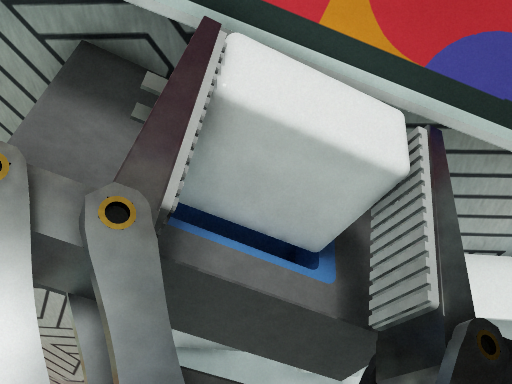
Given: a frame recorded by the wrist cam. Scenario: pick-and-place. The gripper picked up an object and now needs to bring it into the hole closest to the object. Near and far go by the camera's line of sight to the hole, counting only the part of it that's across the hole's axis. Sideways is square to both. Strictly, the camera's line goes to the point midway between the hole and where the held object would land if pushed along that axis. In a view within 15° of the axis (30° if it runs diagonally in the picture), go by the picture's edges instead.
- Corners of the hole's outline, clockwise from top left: (168, 147), (318, 209), (319, 272), (147, 208)
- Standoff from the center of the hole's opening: 2.3 mm
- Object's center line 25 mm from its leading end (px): (279, 155)
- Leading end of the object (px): (246, 199)
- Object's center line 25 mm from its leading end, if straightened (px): (281, 150)
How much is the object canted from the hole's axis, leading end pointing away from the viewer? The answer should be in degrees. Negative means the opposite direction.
+6
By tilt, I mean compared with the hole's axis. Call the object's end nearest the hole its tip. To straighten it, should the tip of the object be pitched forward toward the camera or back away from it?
The tip should be pitched forward toward the camera.
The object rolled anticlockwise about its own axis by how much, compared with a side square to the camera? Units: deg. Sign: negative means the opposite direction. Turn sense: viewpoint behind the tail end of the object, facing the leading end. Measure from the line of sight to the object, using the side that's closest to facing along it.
+21
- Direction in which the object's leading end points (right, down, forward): [-0.42, 0.54, 0.73]
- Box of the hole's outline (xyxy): [147, 147, 319, 272]
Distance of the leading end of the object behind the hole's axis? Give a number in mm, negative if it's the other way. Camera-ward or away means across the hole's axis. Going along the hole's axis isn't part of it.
+2.8
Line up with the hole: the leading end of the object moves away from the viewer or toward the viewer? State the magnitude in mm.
2.8 mm toward
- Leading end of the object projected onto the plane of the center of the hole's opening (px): (244, 203)
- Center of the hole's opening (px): (242, 208)
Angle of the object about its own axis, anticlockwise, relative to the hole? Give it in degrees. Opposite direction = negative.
0
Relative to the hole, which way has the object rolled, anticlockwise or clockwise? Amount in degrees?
0°
